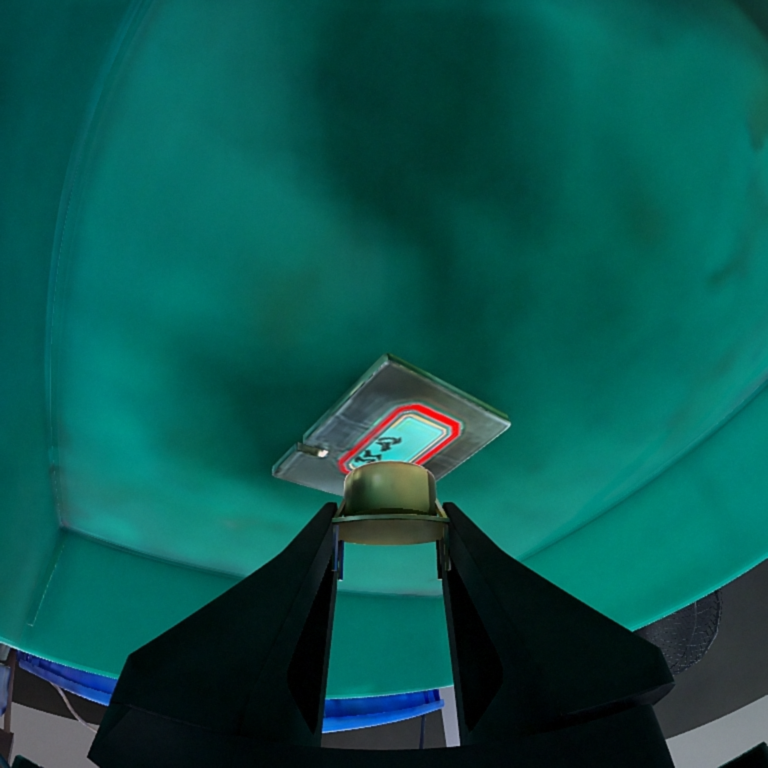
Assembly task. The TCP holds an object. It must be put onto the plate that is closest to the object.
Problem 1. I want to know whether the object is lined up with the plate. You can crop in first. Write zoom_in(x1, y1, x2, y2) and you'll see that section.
zoom_in(190, 300, 570, 680)
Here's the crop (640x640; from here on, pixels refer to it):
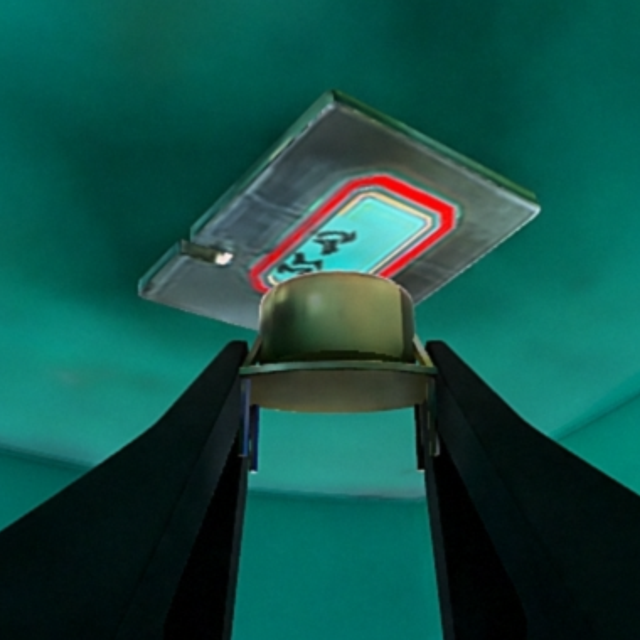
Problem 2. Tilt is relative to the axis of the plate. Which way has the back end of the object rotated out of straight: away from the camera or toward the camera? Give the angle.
Away from the camera, 7.7°
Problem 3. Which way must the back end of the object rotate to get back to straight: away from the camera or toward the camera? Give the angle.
Toward the camera, 7.7°
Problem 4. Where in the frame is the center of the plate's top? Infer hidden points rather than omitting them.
(336, 258)
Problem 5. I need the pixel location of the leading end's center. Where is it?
(336, 297)
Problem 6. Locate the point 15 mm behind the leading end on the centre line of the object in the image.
(337, 379)
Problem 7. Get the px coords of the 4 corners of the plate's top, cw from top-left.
(321, 93), (546, 207), (346, 355), (136, 299)
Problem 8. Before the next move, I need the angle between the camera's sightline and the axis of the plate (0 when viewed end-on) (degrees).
55.1
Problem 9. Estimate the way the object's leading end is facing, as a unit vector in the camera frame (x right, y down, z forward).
[0.00, -0.80, 0.60]
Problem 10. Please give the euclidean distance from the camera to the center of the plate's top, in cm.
12.2 cm
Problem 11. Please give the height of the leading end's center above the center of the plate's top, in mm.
8
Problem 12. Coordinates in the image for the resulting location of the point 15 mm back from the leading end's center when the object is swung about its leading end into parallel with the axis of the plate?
(348, 374)
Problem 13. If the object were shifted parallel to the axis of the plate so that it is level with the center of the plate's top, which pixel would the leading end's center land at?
(330, 259)
